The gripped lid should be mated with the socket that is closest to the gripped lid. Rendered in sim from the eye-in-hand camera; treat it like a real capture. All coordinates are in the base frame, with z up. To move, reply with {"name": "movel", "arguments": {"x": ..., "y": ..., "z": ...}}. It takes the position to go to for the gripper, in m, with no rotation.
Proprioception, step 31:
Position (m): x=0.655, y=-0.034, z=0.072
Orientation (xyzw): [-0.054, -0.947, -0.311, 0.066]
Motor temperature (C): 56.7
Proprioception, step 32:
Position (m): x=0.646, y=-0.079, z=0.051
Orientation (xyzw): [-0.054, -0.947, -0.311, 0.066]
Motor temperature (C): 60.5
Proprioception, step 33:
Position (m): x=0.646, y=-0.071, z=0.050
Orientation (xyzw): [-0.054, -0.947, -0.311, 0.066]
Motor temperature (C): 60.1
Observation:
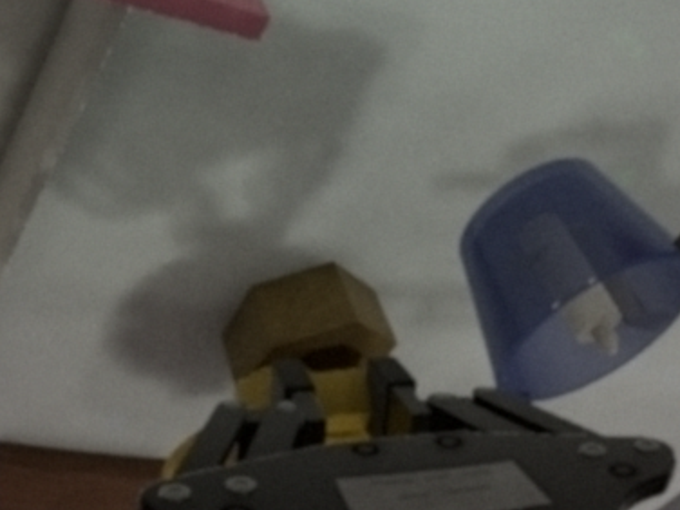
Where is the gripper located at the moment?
x=0.646, y=-0.071, z=0.050
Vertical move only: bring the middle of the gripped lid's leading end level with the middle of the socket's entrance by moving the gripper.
{"name": "movel", "arguments": {"x": 0.646, "y": -0.071, "z": 0.047}}
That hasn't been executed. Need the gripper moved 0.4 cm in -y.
{"name": "movel", "arguments": {"x": 0.646, "y": -0.075, "z": 0.050}}
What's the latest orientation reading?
[-0.054, -0.947, -0.311, 0.066]
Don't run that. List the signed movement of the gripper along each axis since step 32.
x=0.000, y=0.008, z=-0.001
